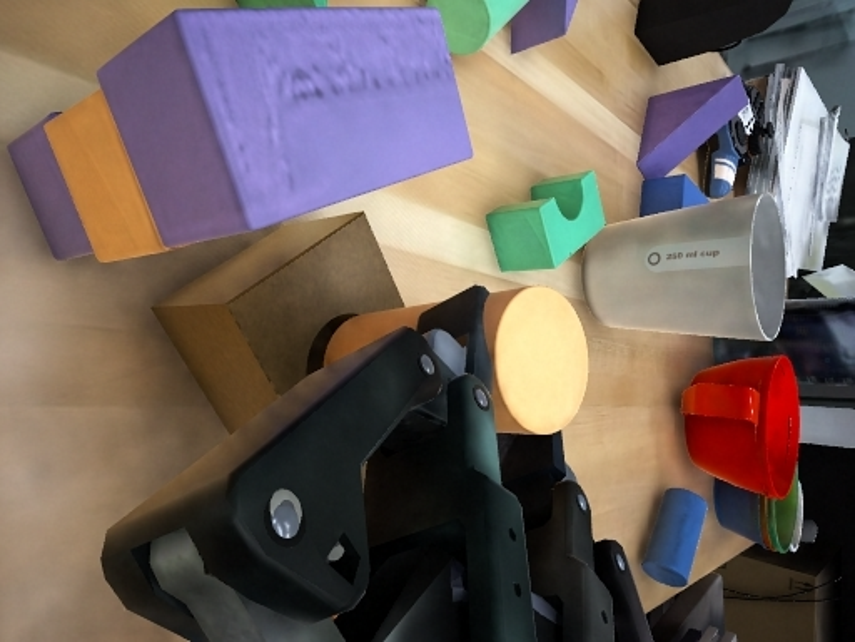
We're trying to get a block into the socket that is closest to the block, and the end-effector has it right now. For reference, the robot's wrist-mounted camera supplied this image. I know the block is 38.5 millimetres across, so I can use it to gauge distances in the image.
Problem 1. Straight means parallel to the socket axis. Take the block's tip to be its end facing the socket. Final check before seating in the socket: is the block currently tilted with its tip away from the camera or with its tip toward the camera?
It is tilted with its tip 7° away from the camera.
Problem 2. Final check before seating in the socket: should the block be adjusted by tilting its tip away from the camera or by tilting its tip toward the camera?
It should be adjusted by tilting its tip 7° toward the camera.
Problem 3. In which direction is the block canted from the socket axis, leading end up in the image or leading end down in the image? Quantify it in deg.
down, 4 degrees
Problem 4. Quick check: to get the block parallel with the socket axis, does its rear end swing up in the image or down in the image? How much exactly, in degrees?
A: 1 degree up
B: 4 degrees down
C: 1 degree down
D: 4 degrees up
B
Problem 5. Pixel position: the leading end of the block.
(369, 368)
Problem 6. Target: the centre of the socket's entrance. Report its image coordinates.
(351, 368)
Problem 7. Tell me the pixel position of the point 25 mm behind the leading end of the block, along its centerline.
(416, 365)
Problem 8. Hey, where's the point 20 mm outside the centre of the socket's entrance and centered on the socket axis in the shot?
(390, 370)
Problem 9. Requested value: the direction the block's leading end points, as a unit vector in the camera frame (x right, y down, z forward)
[-0.66, 0.09, 0.74]
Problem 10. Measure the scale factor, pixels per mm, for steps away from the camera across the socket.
2.1
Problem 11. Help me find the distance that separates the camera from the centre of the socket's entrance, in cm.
21.9 cm
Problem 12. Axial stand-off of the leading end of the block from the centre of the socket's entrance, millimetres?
9.3 mm
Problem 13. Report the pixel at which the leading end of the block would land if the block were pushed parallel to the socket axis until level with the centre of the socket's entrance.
(351, 367)
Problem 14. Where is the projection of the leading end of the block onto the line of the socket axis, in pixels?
(368, 369)
